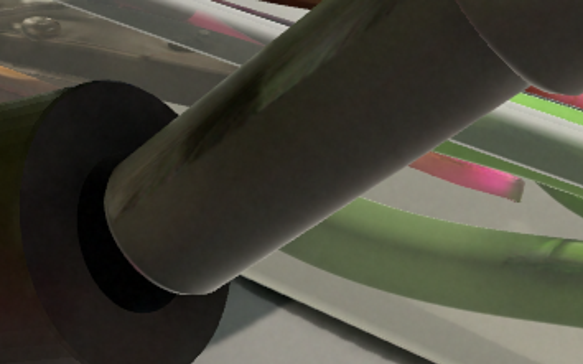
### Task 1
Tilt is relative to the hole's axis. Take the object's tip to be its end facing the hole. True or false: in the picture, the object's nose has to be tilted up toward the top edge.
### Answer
True
